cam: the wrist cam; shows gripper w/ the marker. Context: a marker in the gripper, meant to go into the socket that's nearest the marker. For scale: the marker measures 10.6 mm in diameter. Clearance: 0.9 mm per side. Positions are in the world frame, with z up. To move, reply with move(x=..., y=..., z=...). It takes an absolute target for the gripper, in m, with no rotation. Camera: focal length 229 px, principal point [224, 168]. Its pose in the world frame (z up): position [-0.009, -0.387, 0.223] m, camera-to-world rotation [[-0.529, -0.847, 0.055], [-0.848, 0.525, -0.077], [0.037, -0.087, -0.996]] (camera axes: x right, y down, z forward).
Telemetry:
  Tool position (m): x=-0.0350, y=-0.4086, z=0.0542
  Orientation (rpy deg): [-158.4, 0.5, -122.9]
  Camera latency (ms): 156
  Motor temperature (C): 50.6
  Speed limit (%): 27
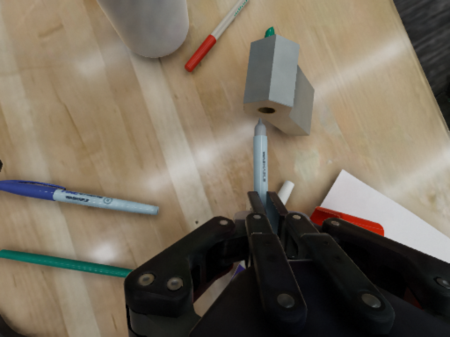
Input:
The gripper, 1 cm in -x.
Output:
move(x=-0.0450, y=-0.4086, z=0.0542)
